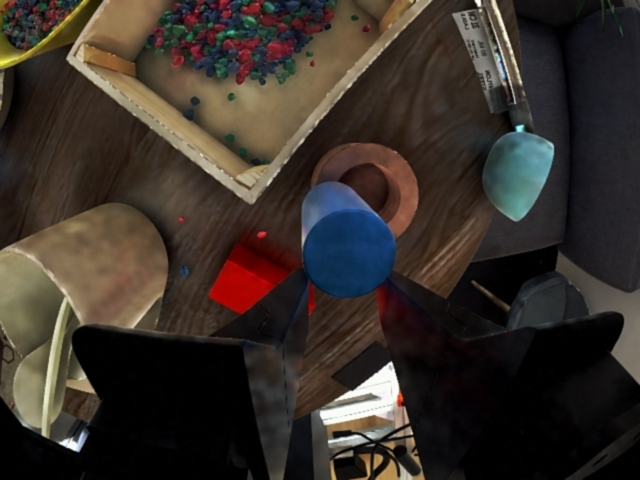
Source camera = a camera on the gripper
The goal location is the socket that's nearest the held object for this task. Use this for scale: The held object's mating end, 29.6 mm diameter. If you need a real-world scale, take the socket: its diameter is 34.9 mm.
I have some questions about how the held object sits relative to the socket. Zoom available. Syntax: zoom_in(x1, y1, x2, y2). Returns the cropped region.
zoom_in(210, 80, 440, 310)
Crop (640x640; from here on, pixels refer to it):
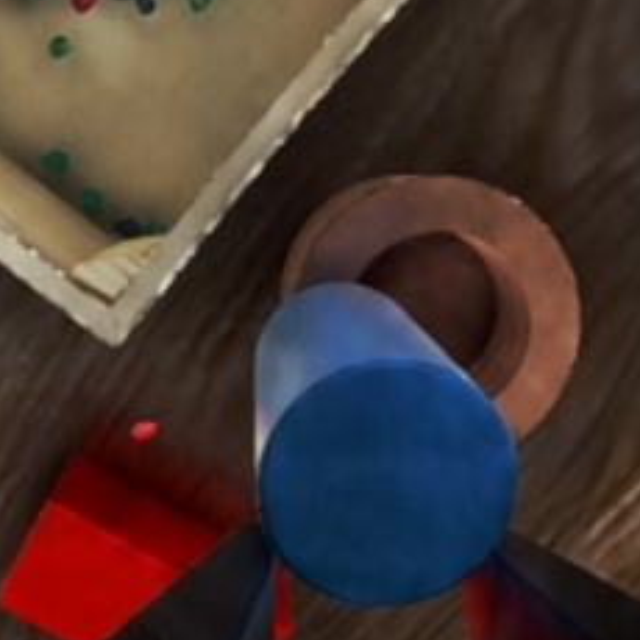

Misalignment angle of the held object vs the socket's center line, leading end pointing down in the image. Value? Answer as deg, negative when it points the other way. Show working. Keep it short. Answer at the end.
Leading end at (338, 364)
50 mm back along its center line: (379, 459)
If it were straight, that would be at (377, 454)
The difference has a component of 4.6 px down in the image
At about 7.91 px/mm, that's 4.6 / 7.91 = 0.6 mm
Its tail end leans asin(0.6 / 50) = 1° that way, so its leading end points up in the image
=> -1

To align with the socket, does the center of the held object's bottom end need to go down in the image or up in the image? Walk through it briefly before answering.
Leading end at (338, 364), socket at (439, 327)
Gap along the axis ≈ 3.6 mm
Pushed straight in, it lands at (336, 360)
Its miss has a component of 32.8 px down in the image
Scale that way ≈ 5.44 px/mm
Offset = 32.8 / 5.44 = 6.0 mm
=> Up

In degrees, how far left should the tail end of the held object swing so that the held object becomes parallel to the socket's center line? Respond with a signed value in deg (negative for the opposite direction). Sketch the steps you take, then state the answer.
Leading end at (338, 364)
50 mm back along its center line: (379, 459)
If it were straight, that would be at (377, 454)
The difference has a component of 2.9 px right
At about 8.25 px/mm, that's 2.9 / 8.25 = 0.4 mm
Its tail end leans asin(0.4 / 50) = 0° that way
=> 0
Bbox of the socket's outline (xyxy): [344, 231, 530, 419]
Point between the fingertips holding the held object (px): (356, 561)
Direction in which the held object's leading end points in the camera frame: [-0.06, -0.32, 0.95]
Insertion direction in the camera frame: [-0.06, -0.31, 0.95]
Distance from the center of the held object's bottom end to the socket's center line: 19.6 mm
